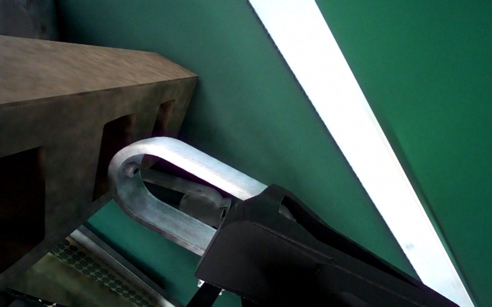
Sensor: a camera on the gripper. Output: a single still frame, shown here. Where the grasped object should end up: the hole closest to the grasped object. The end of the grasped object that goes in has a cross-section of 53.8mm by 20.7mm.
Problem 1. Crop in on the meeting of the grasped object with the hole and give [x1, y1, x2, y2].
[20, 70, 240, 290]
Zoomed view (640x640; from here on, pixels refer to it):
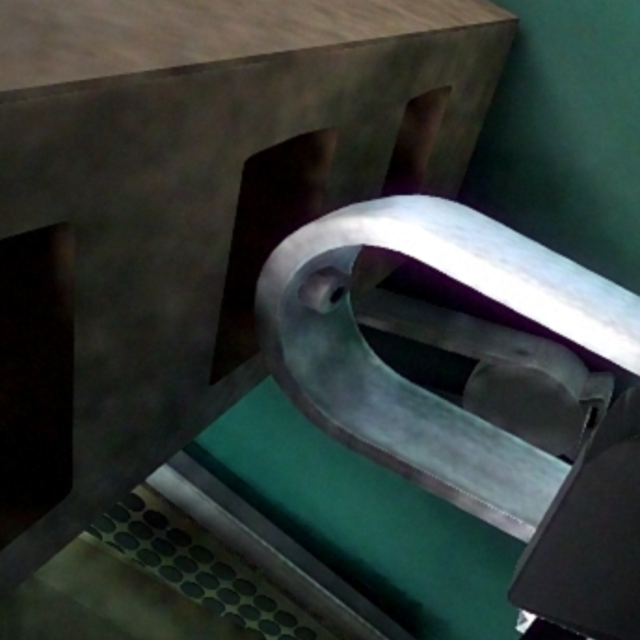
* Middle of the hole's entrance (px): [274, 257]
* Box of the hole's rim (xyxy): [207, 120, 341, 391]
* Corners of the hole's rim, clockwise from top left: [245, 153], [341, 120], [292, 325], [207, 391]
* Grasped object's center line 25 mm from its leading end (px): [398, 321]
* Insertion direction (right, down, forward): [-0.89, -0.45, -0.09]
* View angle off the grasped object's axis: 63°
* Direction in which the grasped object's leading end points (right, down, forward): [-0.88, -0.47, -0.01]
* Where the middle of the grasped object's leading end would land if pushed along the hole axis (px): [270, 254]
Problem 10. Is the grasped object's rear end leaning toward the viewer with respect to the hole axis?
Yes
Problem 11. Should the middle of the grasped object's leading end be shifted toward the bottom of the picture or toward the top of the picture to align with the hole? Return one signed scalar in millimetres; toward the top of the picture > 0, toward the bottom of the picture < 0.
-0.1
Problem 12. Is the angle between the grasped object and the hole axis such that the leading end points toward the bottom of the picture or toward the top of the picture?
Up
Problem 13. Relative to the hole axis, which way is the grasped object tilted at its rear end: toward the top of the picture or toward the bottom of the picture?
Down
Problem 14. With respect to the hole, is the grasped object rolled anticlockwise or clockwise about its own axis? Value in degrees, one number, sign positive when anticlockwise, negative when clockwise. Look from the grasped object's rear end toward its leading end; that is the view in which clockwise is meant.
-6
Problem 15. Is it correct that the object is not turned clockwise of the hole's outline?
No
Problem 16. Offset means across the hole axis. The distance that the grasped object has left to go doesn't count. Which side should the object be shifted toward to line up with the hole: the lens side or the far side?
the far side
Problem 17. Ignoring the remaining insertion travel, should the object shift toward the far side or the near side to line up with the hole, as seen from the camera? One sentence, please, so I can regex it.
It should shift toward the far side.
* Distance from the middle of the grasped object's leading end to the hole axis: 1.9 mm
